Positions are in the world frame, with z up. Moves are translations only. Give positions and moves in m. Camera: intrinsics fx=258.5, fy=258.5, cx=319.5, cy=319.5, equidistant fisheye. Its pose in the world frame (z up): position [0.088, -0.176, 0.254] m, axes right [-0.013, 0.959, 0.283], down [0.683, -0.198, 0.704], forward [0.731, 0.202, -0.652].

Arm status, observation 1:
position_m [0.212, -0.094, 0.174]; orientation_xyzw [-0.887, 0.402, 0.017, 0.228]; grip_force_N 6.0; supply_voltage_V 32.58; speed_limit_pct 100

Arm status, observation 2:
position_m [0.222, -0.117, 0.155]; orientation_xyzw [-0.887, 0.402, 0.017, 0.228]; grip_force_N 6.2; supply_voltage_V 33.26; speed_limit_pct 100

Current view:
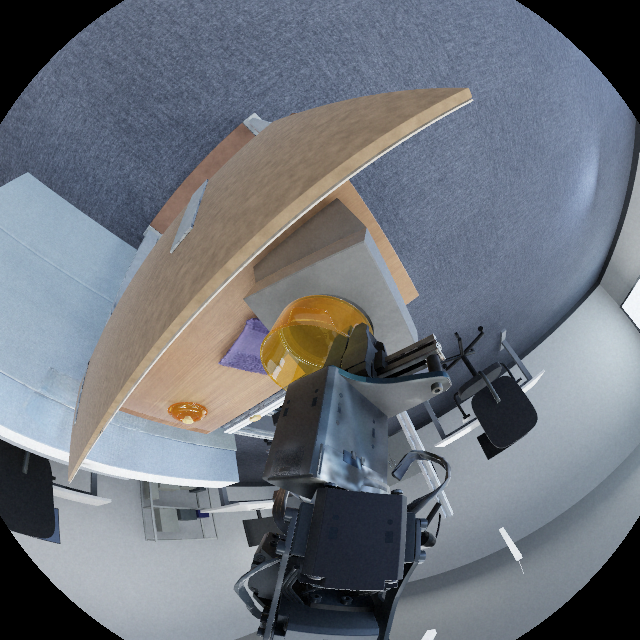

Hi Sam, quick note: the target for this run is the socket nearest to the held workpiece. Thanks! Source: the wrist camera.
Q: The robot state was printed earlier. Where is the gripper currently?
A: [0.222, -0.117, 0.155]
